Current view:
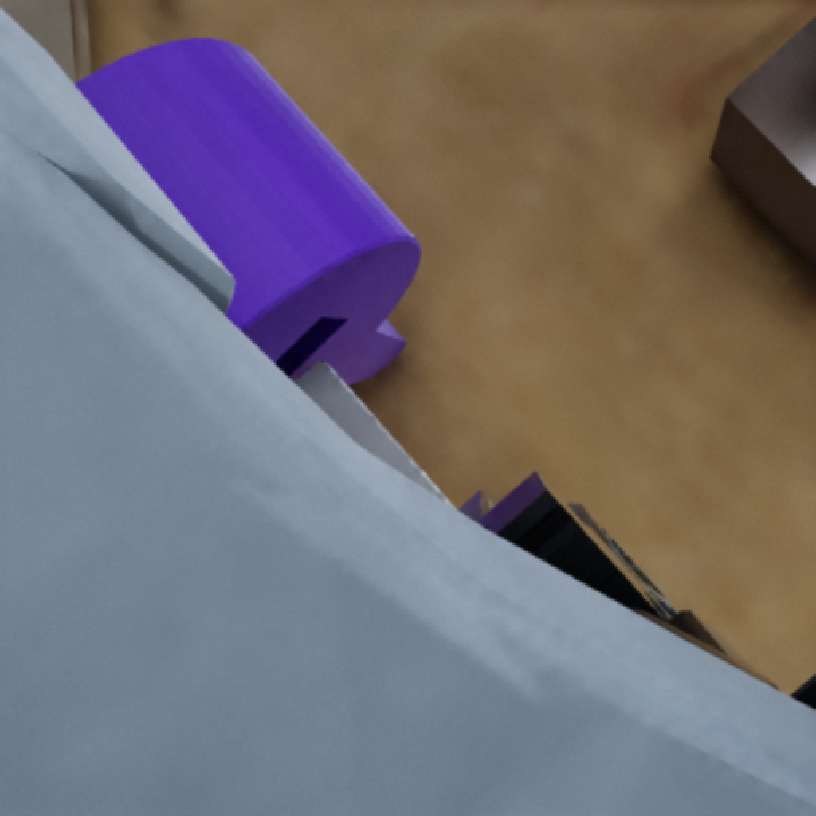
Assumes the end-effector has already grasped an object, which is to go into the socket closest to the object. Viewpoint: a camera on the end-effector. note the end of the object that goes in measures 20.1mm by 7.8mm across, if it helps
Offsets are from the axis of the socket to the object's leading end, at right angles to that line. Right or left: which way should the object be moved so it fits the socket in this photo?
right
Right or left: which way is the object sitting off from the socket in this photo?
left
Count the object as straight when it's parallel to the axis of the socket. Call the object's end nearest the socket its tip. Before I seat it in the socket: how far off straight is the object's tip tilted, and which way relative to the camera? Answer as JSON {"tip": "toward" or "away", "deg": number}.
{"tip": "away", "deg": 4}
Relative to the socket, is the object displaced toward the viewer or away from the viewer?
Away from the viewer
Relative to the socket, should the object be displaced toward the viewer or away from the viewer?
Toward the viewer
